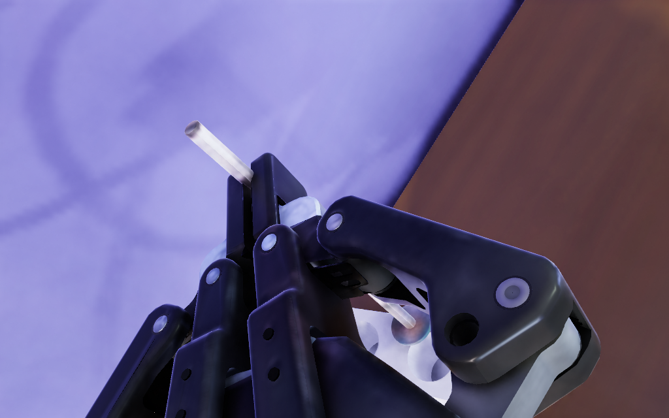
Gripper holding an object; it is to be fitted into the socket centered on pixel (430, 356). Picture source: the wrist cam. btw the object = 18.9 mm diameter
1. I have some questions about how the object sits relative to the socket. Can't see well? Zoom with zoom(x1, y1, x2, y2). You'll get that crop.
zoom(340, 240, 510, 410)
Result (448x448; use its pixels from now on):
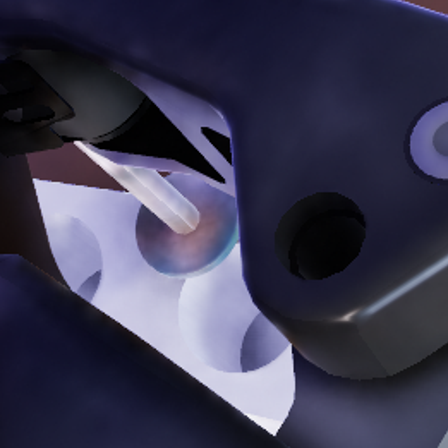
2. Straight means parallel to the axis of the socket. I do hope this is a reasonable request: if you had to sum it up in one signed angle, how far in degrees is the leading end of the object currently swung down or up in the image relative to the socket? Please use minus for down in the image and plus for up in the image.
-4°
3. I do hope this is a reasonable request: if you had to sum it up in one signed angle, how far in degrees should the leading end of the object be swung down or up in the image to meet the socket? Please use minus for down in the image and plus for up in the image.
+4°
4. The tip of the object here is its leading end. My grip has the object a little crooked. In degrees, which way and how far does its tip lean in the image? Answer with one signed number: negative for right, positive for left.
-3°
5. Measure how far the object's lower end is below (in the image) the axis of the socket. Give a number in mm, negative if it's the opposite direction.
-12
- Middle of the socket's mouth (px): [239, 306]
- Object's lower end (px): [191, 224]
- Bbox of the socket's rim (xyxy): [178, 243, 302, 373]
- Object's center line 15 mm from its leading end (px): [148, 186]
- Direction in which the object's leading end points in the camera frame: [0.54, 0.53, 0.66]
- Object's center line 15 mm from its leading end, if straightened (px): [153, 191]
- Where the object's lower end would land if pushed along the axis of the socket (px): [207, 238]
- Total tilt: 5°
